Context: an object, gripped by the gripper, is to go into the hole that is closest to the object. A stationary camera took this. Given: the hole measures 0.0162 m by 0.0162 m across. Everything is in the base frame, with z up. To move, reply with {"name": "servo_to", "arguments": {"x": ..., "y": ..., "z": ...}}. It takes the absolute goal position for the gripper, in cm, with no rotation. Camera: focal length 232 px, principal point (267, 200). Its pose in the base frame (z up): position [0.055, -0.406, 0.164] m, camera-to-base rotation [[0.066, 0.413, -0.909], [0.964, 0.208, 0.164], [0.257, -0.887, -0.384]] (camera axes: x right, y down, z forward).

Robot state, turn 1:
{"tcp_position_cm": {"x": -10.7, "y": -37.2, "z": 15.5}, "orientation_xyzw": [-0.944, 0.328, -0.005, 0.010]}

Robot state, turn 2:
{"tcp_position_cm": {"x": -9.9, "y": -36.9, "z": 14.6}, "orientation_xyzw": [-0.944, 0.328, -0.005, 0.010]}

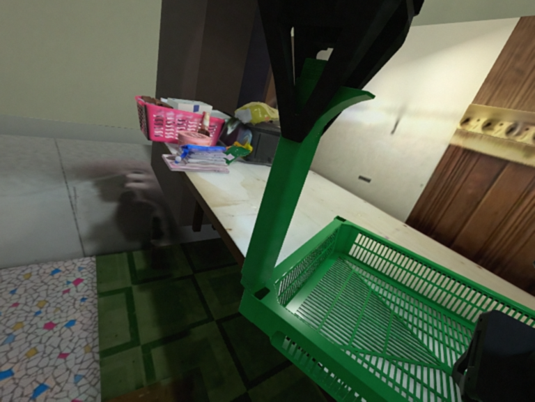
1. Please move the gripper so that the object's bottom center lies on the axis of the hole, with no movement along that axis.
{"name": "servo_to", "arguments": {"x": -9.9, "y": -36.2, "z": 14.6}}
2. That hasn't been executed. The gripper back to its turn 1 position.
{"name": "servo_to", "arguments": {"x": -10.7, "y": -37.2, "z": 15.5}}
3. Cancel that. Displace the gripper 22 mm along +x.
{"name": "servo_to", "arguments": {"x": -7.7, "y": -36.9, "z": 14.6}}
